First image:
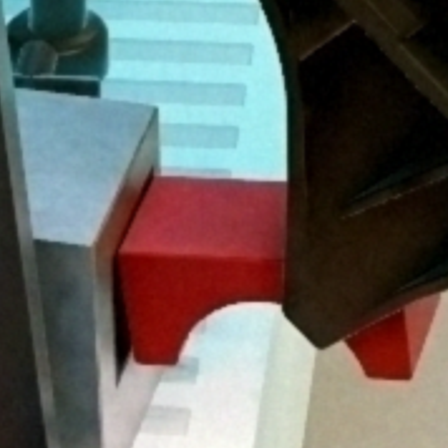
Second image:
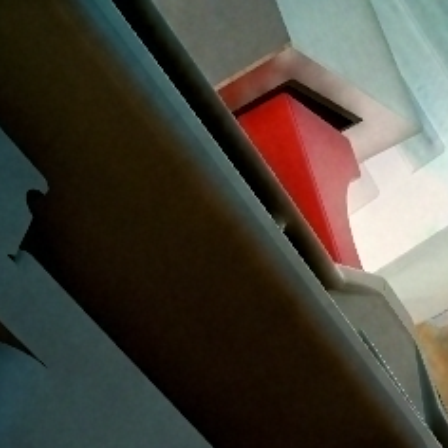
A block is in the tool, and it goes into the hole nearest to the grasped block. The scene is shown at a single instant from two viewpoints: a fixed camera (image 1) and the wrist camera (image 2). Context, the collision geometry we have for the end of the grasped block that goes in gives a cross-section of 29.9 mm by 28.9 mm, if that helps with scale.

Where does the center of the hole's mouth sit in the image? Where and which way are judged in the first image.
x=134, y=276
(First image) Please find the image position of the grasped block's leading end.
x=143, y=269
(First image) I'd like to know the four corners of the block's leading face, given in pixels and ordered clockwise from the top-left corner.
x=153, y=173, x=170, y=284, x=133, y=365, x=115, y=252
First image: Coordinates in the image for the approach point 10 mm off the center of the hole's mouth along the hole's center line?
x=180, y=282
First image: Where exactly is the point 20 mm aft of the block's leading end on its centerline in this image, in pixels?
x=234, y=273
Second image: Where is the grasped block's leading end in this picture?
x=254, y=149
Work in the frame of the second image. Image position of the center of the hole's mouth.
x=255, y=142
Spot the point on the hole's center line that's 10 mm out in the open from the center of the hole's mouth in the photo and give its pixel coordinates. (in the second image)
x=271, y=187
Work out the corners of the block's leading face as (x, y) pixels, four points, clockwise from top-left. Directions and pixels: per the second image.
x=151, y=162, x=284, y=89, x=349, y=137, x=229, y=198
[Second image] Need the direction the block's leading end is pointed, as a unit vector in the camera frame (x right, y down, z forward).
[-0.26, -0.91, 0.33]
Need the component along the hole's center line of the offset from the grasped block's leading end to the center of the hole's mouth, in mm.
2.0
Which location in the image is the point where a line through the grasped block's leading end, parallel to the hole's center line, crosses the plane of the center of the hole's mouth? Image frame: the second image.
x=250, y=140
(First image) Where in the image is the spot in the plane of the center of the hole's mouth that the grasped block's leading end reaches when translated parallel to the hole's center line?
x=134, y=267
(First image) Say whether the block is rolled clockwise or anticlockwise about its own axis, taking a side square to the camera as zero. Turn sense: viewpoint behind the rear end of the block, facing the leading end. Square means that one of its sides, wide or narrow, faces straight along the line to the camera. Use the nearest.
anticlockwise
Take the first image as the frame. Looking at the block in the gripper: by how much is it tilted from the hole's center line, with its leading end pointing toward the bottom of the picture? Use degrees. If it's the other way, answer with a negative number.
5
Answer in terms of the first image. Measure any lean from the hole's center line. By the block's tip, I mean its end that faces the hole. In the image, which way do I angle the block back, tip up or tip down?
Tip up
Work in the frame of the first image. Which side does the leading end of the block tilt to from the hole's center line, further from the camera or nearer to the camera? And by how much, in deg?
4 deg further
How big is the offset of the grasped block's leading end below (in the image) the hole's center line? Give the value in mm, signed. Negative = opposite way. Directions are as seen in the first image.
-1.7
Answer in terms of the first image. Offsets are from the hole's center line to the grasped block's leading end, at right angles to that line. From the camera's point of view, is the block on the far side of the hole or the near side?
The near side
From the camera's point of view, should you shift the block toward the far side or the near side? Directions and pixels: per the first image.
The far side
